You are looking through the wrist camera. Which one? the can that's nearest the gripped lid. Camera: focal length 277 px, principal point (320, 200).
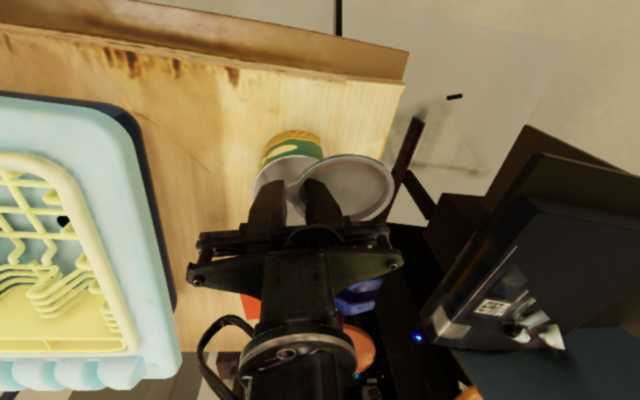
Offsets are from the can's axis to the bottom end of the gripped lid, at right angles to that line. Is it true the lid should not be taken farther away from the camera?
No
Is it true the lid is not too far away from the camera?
Yes
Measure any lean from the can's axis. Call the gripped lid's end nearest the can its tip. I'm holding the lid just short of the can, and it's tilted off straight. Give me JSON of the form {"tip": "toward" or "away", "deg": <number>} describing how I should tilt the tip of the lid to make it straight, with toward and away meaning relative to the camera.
{"tip": "away", "deg": 13}
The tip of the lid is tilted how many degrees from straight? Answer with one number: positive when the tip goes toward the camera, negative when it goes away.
+13°
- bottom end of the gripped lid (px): (341, 188)
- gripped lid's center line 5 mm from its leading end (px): (342, 193)
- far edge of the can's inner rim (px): (303, 228)
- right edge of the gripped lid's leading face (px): (384, 182)
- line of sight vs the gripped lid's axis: 46°
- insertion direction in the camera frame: [-0.07, -0.56, 0.83]
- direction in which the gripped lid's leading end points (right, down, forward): [-0.08, -0.73, 0.68]
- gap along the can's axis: 10.7 mm
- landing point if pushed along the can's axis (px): (339, 180)
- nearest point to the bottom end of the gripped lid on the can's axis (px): (297, 204)
